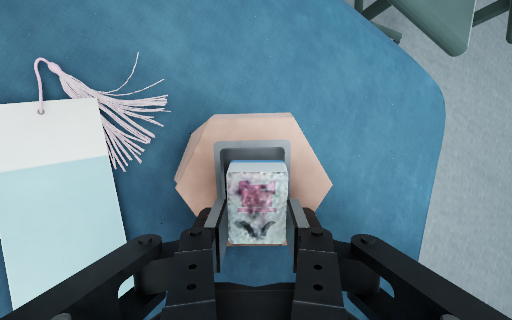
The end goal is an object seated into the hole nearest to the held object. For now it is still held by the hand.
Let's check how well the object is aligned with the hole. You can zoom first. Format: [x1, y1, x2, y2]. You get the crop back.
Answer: [170, 80, 350, 260]
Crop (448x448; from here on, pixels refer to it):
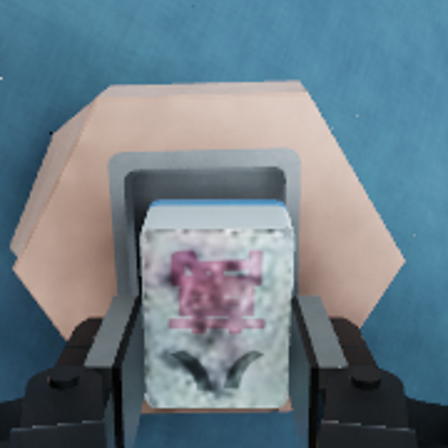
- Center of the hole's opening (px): x=207, y=266
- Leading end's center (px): x=217, y=283
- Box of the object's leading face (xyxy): [149, 198, 286, 363]
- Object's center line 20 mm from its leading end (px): x=217, y=320
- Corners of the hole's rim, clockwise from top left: x=122, y=170, x=285, y=166, x=285, y=354, x=135, y=357
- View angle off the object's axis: 23.4 degrees
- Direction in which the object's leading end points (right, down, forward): [0.01, -0.28, 0.96]
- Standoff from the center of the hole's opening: 0.0003 m
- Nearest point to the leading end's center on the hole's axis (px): x=207, y=266
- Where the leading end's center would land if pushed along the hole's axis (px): x=217, y=283
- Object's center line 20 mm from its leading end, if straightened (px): x=216, y=321
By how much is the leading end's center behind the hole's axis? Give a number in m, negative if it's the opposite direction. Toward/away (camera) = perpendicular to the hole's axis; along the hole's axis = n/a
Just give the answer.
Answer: 0.0044
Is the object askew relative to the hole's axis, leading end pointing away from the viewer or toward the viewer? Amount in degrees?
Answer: Away, 0.4 degrees
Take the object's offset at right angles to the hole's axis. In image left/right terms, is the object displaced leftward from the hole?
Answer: No
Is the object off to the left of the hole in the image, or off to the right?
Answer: It's off to the right.
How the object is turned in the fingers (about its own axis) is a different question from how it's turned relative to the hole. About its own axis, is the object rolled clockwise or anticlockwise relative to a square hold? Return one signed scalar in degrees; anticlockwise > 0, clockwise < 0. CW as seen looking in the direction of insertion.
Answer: -0.4
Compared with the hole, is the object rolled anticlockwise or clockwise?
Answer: Clockwise
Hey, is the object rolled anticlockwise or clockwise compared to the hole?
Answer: Clockwise
